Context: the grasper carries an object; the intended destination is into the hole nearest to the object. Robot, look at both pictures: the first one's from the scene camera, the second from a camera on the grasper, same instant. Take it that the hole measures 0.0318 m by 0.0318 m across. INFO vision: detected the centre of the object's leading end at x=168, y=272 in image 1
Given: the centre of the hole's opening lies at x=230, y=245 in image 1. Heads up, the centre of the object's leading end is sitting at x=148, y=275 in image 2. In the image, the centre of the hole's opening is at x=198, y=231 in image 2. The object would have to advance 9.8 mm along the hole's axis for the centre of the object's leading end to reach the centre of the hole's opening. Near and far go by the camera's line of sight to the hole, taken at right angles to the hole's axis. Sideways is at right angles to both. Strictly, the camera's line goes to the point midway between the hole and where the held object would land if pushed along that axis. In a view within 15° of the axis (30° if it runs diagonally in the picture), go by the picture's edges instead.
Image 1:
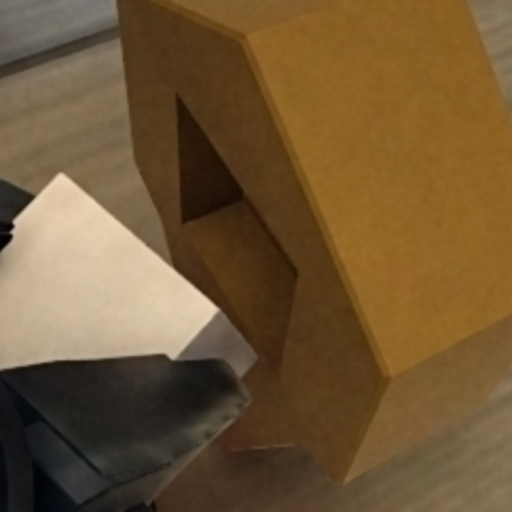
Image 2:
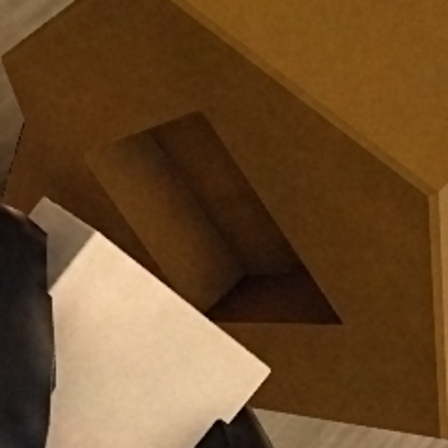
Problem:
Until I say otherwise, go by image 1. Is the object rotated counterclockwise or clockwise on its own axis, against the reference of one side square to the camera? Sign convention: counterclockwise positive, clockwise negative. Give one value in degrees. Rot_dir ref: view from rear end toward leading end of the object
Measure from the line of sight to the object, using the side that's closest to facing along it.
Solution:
23.2

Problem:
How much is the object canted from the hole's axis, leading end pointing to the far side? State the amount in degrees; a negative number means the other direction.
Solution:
-9.1

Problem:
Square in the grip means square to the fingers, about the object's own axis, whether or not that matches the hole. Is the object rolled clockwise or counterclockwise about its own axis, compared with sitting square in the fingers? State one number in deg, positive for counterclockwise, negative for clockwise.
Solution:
0.2

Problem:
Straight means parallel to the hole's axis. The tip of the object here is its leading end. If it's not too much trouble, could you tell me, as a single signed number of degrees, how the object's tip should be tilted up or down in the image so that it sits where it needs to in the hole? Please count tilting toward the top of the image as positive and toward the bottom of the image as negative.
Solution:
-23.1°

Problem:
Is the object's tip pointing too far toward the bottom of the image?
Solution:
No

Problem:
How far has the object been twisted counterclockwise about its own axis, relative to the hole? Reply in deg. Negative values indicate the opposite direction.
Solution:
-2.8
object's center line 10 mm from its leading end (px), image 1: x=119, y=324
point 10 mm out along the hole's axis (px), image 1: x=167, y=272
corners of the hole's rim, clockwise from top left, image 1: x=175, y=90, x=298, y=271, x=278, y=379, x=181, y=225
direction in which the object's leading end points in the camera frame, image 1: [0.66, -0.74, 0.11]
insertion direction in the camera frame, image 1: [0.84, -0.42, 0.33]
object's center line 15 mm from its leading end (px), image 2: x=77, y=364
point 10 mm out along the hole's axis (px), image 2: x=148, y=276
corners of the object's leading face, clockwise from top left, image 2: x=43, y=195, x=96, y=230, x=273, y=370, x=187, y=308
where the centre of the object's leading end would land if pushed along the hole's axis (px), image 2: x=198, y=230
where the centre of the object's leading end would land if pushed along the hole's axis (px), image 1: x=230, y=244
